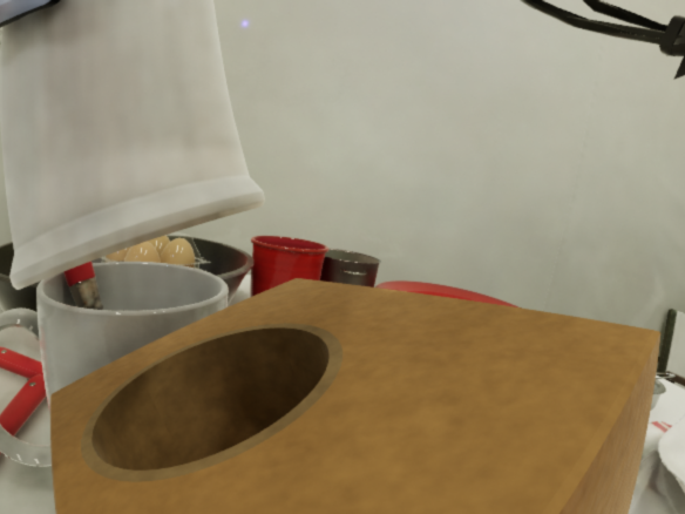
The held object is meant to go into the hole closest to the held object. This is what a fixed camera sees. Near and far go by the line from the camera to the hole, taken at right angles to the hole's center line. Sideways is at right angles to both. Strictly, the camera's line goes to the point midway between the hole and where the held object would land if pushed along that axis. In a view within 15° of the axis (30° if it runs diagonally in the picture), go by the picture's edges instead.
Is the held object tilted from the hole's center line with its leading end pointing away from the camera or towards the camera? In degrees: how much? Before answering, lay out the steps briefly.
If it were straight, the held object would be seen about 88° from end-on
It's seen about 89° from end-on
Its rear end leans 89 - 88 = 1° away from the camera, so its leading end points towards the camera
Answer: 1 degree towards
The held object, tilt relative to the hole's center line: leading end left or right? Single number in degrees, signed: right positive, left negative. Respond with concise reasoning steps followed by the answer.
Leading end at (138, 241)
30 mm back along its center line: (110, 77)
If it were straight, that would be at (105, 77)
The difference has a component of 4.4 px right
At about 5.67 px/mm, that's 4.4 / 5.67 = 0.8 mm
Its rear end leans asin(0.8 / 30) = 2° that way, so its leading end points left
Answer: -2
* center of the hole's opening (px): (204, 383)
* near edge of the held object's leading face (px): (135, 245)
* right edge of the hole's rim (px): (317, 335)
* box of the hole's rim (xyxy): [92, 328, 328, 470]
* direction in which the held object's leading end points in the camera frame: [0.15, 0.91, 0.38]
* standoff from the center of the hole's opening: 28.5 mm
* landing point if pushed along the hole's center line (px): (189, 387)
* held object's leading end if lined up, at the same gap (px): (154, 236)
